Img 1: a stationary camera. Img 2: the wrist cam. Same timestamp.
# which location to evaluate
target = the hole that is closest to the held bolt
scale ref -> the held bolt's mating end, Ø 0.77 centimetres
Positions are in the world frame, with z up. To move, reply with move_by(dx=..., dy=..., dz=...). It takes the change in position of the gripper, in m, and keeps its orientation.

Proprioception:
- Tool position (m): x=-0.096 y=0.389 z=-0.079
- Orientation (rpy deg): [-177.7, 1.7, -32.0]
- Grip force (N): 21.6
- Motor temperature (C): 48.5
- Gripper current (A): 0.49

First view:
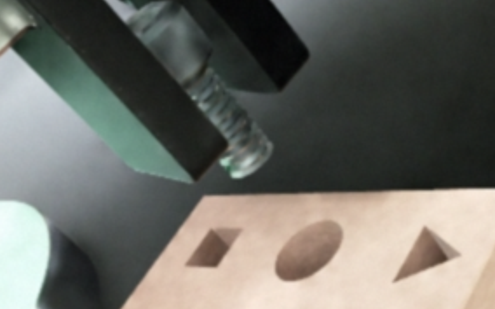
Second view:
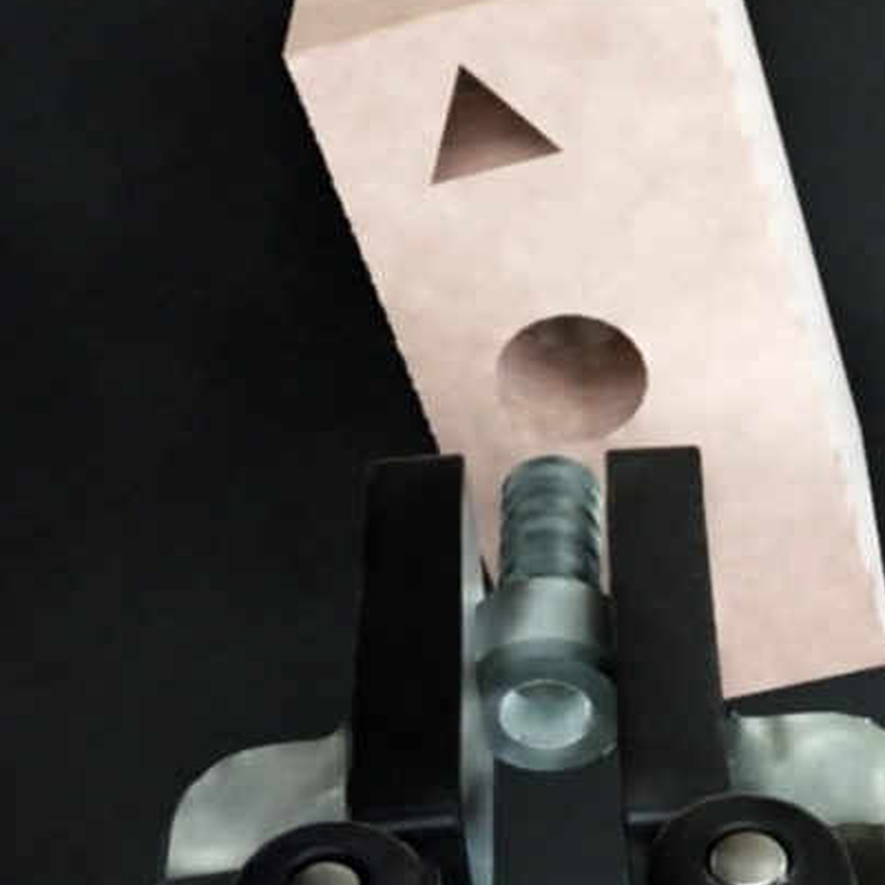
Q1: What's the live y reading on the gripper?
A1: 0.389

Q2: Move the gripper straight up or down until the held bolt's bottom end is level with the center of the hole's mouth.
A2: move_by(dx=0.000, dy=0.000, dz=-0.020)

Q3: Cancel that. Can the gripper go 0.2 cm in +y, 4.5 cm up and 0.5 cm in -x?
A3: move_by(dx=-0.005, dy=0.002, dz=0.045)
